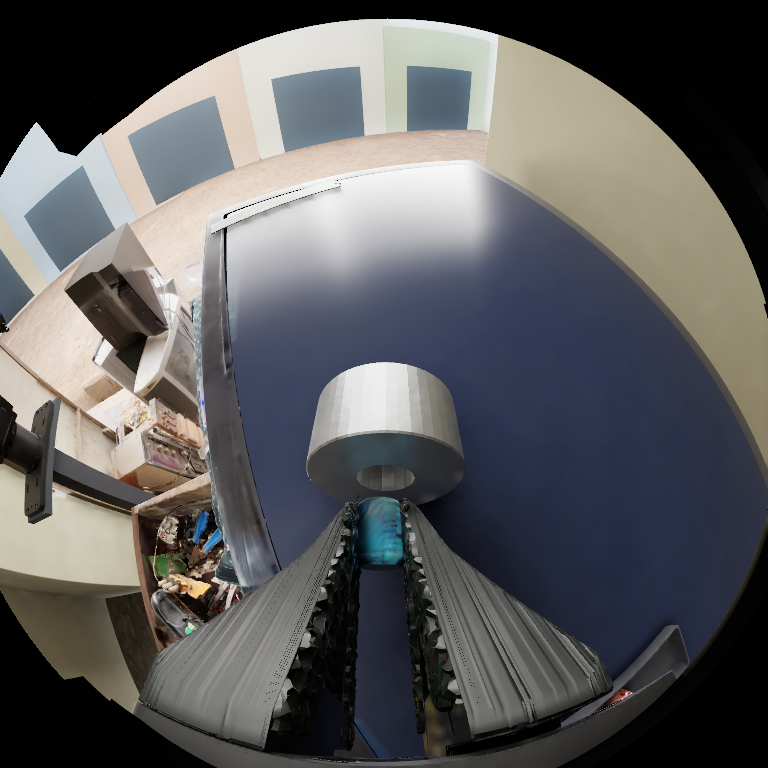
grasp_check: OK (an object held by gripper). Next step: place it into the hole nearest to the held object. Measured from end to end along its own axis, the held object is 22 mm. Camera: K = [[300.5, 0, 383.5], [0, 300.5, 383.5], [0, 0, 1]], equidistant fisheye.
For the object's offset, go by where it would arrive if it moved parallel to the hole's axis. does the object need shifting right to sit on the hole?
yes
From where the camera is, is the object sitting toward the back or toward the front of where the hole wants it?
front
